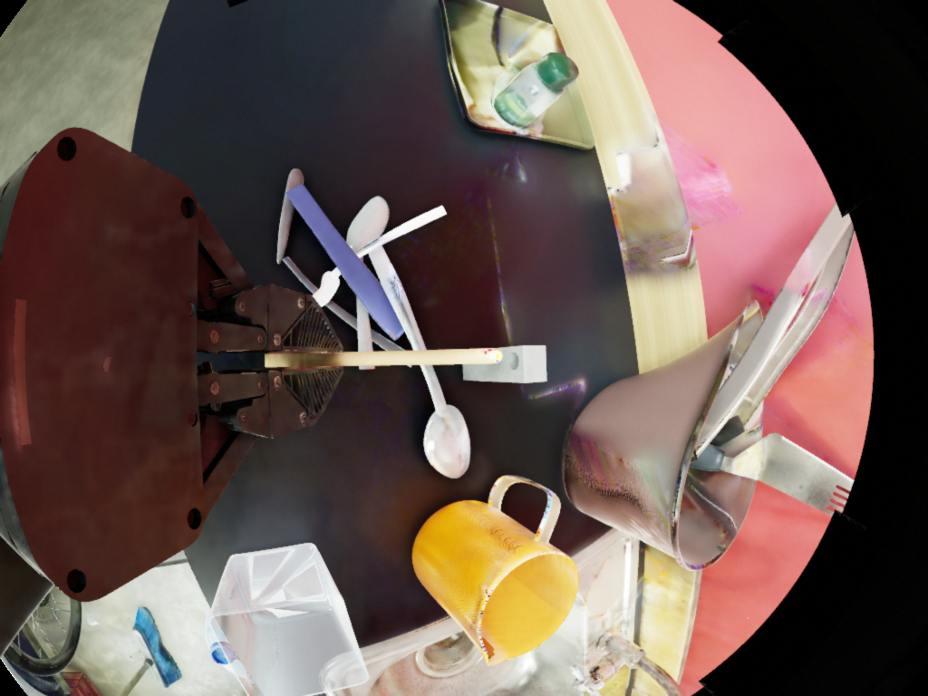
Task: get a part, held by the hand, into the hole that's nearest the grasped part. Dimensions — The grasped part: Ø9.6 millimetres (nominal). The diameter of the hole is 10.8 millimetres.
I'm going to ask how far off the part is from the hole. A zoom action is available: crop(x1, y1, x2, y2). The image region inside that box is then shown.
crop(450, 290, 550, 390)
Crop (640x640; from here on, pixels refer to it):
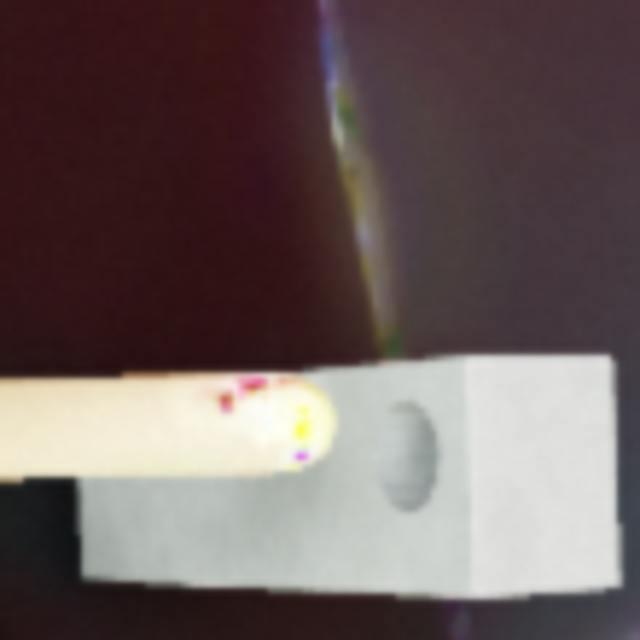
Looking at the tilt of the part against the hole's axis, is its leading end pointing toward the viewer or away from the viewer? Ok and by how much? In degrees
3° toward
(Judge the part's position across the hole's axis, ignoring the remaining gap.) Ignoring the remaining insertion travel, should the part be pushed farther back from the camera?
No.
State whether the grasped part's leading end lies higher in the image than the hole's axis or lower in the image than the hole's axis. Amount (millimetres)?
3.5 mm higher
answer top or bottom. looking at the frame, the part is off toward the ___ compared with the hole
top
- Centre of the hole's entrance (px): x=406, y=456
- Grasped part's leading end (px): x=328, y=421
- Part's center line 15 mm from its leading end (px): x=188, y=425
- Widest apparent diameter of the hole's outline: 112 px
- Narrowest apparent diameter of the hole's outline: 65 px
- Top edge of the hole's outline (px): x=405, y=399
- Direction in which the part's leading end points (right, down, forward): [0.91, -0.01, 0.41]
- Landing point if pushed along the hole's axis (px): x=368, y=421
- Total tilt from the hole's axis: 3°
